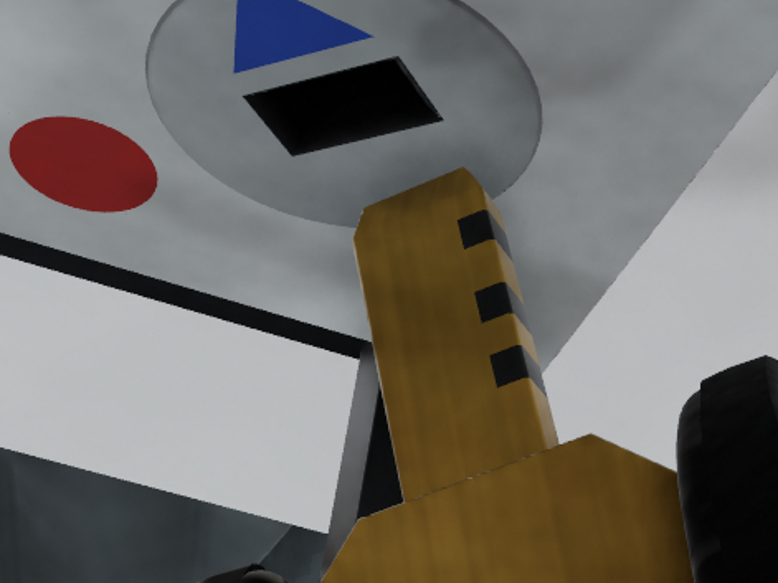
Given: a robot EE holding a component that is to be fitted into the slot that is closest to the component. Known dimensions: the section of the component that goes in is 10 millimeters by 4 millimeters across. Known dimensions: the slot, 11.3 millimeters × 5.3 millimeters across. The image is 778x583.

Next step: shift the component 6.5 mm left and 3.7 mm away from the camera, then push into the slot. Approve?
Not yet. Tilt the component's back end 17.8° left, pivoting on its leading end. Turn it 3.7° counterclockwise, as seen from its back end. Then make that move, and push it straight in.
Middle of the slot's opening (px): (343, 108)
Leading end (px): (418, 192)
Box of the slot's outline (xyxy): [254, 63, 432, 149]
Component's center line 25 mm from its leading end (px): (488, 503)
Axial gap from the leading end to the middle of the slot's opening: 9.4 mm
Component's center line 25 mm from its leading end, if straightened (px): (365, 501)
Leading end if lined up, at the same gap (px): (322, 205)
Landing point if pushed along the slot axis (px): (435, 93)
